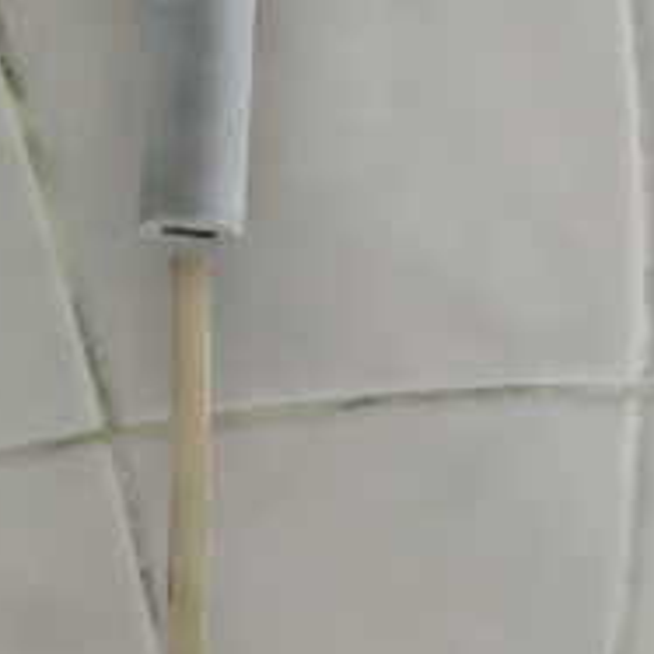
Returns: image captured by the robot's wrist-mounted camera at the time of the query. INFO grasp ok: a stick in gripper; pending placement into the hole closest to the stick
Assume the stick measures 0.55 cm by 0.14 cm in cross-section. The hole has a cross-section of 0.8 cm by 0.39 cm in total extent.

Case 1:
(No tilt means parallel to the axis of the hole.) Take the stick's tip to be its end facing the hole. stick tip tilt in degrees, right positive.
-4
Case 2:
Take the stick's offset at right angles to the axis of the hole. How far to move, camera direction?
4 mm toward the camera.
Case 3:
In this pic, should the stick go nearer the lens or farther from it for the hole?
Nearer
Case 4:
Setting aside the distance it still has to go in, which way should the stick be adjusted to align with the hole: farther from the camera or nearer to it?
Nearer
